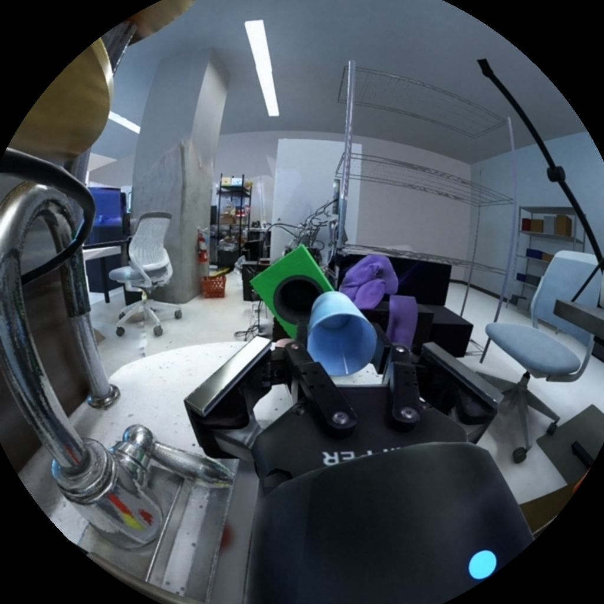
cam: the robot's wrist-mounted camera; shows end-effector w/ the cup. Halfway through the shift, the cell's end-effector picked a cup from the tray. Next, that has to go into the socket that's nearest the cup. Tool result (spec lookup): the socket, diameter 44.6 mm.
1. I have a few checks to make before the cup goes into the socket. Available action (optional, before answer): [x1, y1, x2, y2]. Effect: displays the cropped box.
[220, 230, 390, 400]
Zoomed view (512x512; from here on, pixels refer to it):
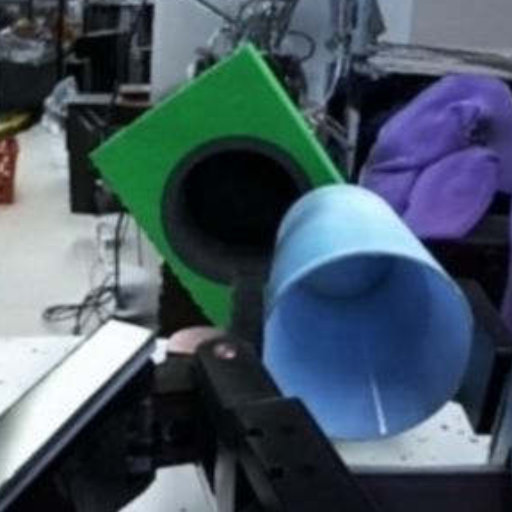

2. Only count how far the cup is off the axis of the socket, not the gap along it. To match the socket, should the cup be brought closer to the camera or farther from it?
Closer

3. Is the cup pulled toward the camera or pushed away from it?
pushed

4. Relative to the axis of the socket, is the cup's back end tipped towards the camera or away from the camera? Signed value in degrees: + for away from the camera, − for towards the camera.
2.6

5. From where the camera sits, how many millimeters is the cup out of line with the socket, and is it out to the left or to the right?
32.0 mm, to the right

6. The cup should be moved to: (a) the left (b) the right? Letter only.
a

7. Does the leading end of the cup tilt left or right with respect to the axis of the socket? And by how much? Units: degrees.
Left, 0.6°
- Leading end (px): (339, 243)
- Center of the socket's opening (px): (238, 213)
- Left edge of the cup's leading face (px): (276, 246)
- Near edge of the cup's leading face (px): (338, 183)
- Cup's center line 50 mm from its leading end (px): (359, 319)
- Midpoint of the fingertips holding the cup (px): (354, 301)
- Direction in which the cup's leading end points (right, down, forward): [0.03, -0.33, 0.95]
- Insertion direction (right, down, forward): [0.04, -0.28, 0.96]
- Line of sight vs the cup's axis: 22.0°
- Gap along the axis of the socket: 27.1 mm
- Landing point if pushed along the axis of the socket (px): (332, 218)
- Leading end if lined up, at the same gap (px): (233, 238)
